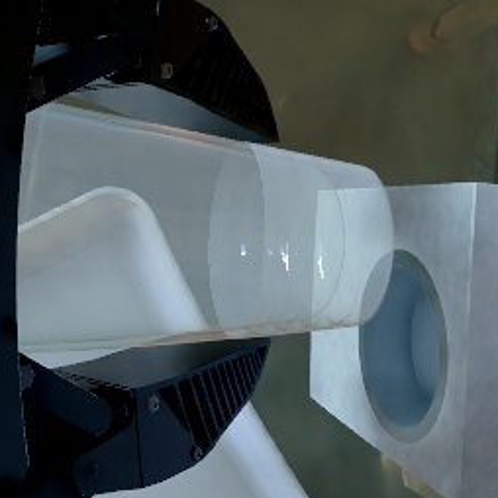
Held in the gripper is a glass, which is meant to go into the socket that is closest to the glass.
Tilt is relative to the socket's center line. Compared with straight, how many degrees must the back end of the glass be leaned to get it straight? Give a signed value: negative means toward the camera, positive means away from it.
+4°
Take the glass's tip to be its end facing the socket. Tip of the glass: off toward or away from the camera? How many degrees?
Away, 4°
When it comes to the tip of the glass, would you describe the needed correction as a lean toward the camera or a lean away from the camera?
Toward
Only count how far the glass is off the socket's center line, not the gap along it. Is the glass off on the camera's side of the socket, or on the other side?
the camera's side
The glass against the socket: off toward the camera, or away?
toward the camera
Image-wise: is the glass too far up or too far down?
Too far up
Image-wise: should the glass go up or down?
Down
